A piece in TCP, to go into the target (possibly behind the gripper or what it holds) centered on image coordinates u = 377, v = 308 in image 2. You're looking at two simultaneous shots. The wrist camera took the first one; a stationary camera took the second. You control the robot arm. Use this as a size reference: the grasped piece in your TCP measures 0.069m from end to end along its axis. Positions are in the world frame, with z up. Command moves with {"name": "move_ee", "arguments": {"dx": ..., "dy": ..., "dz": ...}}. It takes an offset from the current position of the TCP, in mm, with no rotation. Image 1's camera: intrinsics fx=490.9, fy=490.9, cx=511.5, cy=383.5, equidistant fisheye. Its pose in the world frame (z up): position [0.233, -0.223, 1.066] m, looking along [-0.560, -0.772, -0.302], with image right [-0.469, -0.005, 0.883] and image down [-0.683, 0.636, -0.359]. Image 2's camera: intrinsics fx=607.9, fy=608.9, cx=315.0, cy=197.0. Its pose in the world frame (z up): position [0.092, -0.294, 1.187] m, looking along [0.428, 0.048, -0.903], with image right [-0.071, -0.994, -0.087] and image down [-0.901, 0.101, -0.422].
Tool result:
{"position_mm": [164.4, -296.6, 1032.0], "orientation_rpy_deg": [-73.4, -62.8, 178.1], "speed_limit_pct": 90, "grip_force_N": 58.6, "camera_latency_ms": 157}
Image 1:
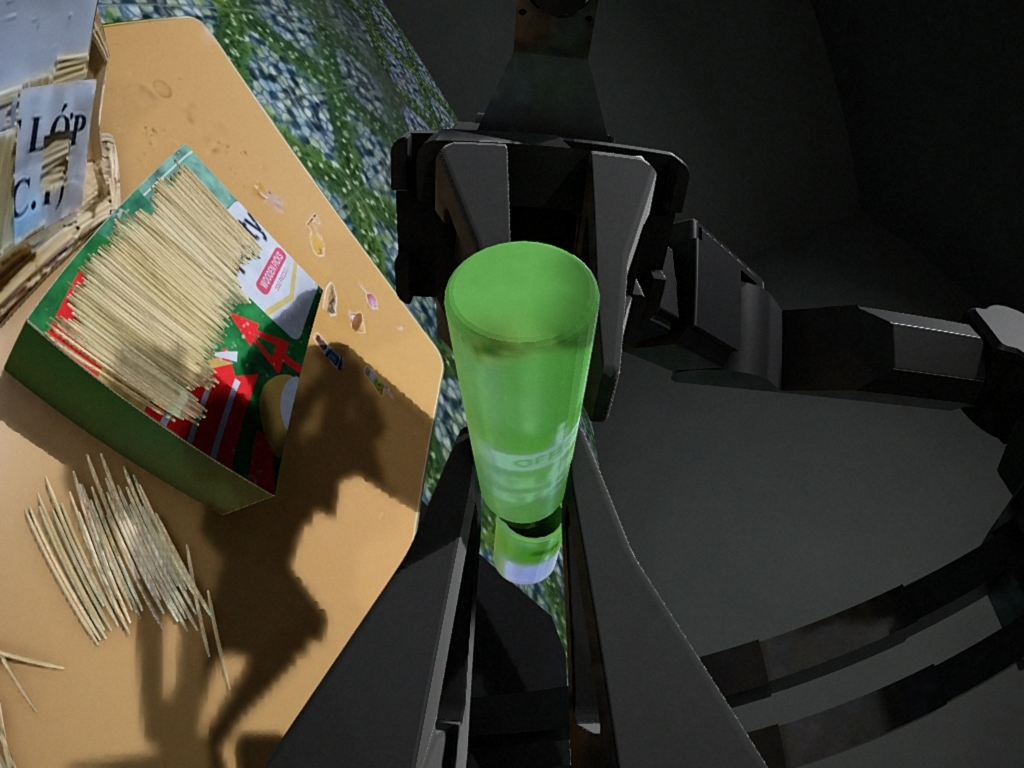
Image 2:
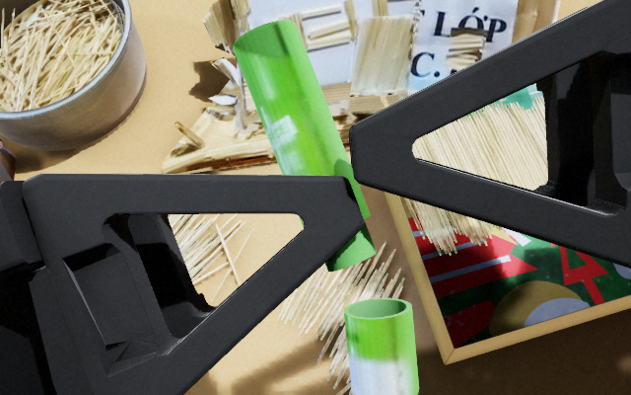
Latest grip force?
58.6 N
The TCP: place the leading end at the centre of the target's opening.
{"name": "move_ee", "arguments": {"dx": -12.9, "dy": -5.5, "dz": -3.8}}
